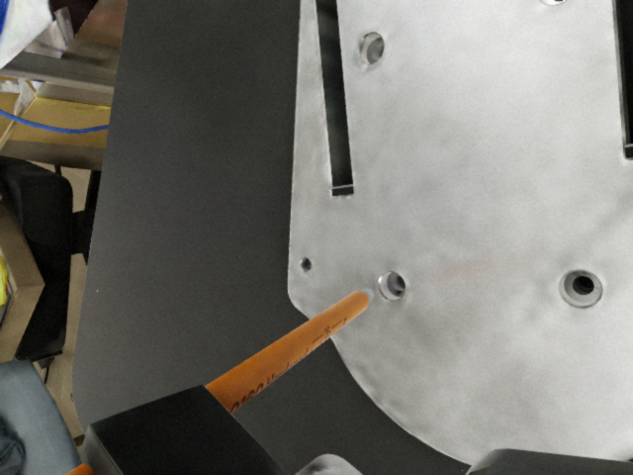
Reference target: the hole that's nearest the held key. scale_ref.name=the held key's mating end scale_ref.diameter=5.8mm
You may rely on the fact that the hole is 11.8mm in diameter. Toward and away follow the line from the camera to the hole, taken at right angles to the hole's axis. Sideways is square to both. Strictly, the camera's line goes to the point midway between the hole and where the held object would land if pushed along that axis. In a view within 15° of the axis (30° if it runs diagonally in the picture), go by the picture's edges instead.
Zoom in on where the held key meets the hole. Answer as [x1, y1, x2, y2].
[290, 220, 420, 350]
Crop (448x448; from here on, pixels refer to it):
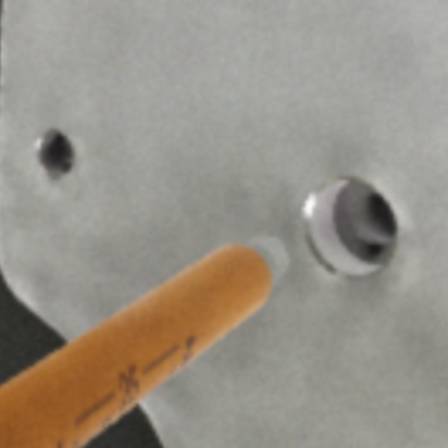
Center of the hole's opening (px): [349, 228]
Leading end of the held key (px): [271, 255]
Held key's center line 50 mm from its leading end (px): [89, 384]
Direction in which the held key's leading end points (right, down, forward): [0.41, -0.11, 0.90]
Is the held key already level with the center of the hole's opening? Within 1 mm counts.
No
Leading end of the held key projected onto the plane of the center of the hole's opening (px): [350, 226]
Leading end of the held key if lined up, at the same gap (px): [270, 256]
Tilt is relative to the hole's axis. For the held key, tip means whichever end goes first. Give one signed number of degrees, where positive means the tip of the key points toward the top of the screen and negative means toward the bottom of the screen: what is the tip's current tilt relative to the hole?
6
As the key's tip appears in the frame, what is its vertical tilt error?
Tip tilted up
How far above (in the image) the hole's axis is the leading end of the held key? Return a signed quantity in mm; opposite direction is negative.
0.2
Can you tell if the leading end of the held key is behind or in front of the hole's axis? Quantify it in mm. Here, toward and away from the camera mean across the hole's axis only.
In front, 0.1 mm
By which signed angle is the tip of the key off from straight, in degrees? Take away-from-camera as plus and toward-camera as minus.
+11°
